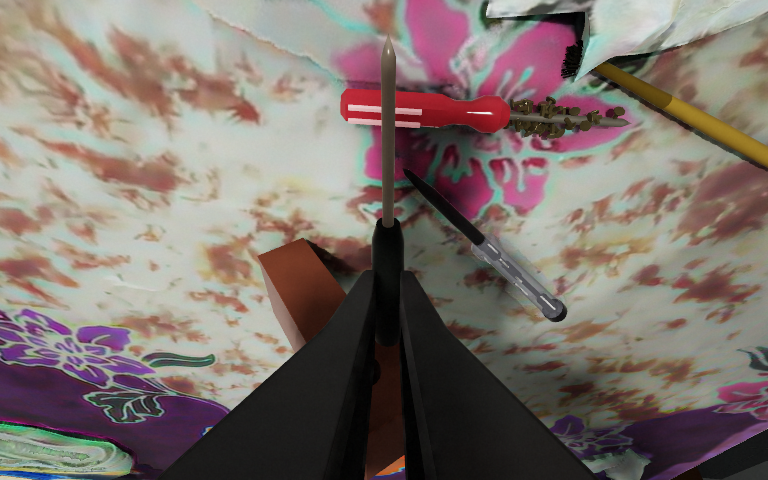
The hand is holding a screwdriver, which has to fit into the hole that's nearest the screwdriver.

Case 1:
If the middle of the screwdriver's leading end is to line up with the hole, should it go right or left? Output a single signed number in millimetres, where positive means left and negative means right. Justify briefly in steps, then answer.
Leading end at [387, 337], hole at [363, 371]
Gap along the axis ≈ 25.2 mm
Pushed straight in, it lands at [386, 375]
Its miss has a component of 22.8 px right
Scale that way ≈ 2.7 px/mm
Offset = 22.8 / 2.7 = 8.4 mm
=> +8.4
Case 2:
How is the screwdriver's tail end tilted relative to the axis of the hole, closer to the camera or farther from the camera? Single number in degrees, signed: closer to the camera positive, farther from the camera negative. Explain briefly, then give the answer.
If it were straight, the screwdriver would be seen about 33° from end-on
It's seen about 34° from end-on
Its tail end leans 34 - 33 = 1° farther from the camera, so its leading end points closer to the camera
=> -1
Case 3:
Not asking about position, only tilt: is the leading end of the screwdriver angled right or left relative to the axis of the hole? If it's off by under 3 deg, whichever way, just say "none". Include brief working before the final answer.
Leading end at [387, 337]
50 mm back along its center line: [388, 220]
If it were straight, that would be at [391, 223]
The difference has a component of 3.5 px left
At about 4.08 px/mm, that's 3.5 / 4.08 = 0.9 mm
Its tail end leans asin(0.9 / 50) = 1° that way, so its leading end points right
=> none
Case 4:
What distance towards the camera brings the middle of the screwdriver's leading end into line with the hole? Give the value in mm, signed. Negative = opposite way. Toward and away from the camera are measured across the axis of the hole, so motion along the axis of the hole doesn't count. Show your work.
Leading end at [387, 337], hole at [363, 371]
Gap along the axis ≈ 25.2 mm
Pushed straight in, it lands at [386, 375]
Its miss has a component of 4.6 px closer to the camera
Scale that way ≈ 2.49 px/mm
Offset = 4.6 / 2.49 = 1.8 mm
=> -1.8
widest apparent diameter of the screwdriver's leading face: 27 px
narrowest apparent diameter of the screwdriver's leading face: 22 px
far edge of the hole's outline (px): [364, 355]
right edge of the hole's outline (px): [381, 371]
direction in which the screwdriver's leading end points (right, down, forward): [0.01, 0.73, 0.68]
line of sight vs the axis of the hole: 29 deg
